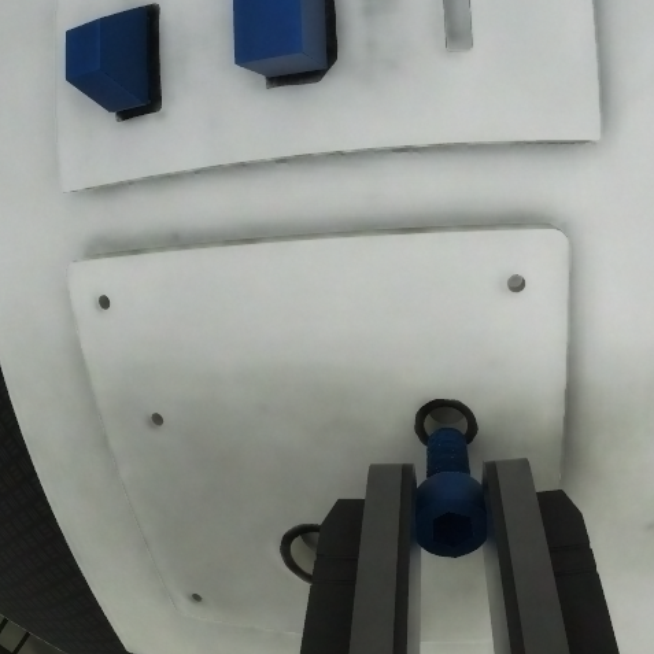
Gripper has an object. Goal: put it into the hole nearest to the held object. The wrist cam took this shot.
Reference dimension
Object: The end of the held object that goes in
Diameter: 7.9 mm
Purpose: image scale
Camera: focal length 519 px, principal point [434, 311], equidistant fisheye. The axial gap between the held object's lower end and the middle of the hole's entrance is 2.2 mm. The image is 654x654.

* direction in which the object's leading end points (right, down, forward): [-0.01, -0.26, 0.97]
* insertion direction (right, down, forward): [0.06, -0.28, 0.96]
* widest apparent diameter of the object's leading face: 39 px
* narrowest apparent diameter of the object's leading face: 34 px
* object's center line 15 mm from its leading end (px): [449, 484]
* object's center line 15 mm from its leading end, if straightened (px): [443, 485]

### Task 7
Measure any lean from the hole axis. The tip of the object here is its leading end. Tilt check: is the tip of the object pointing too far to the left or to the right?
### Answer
left
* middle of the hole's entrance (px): [445, 426]
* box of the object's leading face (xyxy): [426, 425, 466, 459]

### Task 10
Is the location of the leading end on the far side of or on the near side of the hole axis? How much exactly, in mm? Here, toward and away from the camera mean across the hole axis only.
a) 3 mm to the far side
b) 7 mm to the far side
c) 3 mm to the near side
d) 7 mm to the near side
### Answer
a
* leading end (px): [446, 443]
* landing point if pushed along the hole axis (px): [447, 437]

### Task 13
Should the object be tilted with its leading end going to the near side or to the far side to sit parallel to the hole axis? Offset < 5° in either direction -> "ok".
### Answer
ok
